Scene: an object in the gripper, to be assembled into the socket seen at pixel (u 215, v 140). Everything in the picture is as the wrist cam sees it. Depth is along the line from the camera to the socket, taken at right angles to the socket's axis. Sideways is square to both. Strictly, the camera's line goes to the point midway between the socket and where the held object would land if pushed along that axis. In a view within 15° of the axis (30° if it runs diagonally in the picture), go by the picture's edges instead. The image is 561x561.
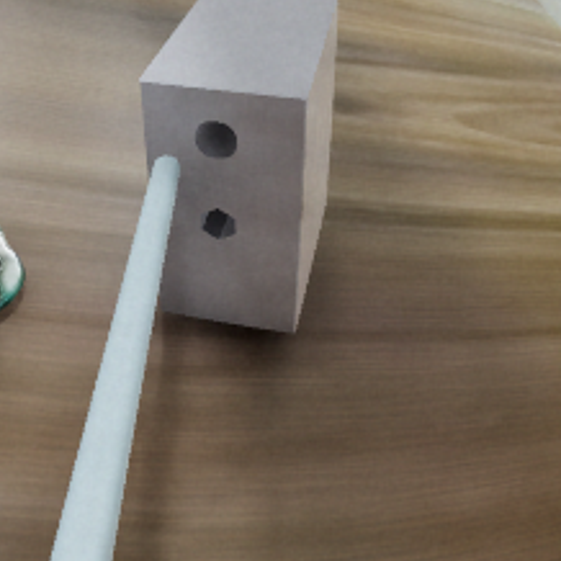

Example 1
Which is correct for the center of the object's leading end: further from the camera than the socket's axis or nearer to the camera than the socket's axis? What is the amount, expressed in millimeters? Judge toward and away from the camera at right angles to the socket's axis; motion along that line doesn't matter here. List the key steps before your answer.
Leading end at (167, 163), socket at (215, 140)
Gap along the axis ≈ 4.6 mm
Pushed straight in, it lands at (176, 148)
Its miss has a component of 25.2 px further from the camera
Scale that way ≈ 4.88 px/mm
Offset = 25.2 / 4.88 = 5.2 mm
Answer: 5.2 mm further
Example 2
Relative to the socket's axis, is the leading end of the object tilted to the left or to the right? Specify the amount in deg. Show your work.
Leading end at (167, 163)
50 mm back along its center line: (112, 416)
If it were straight, that would be at (30, 408)
The difference has a component of 74.9 px to the right
At about 9.22 px/mm, that's 74.9 / 9.22 = 8.1 mm
Its rear end leans asin(8.1 / 50) = 9° that way, so its leading end points to the left
Answer: 9° left
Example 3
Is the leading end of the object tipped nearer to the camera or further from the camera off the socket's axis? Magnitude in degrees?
6° further
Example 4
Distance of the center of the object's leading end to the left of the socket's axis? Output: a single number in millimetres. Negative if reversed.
5.1
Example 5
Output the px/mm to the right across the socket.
6.2
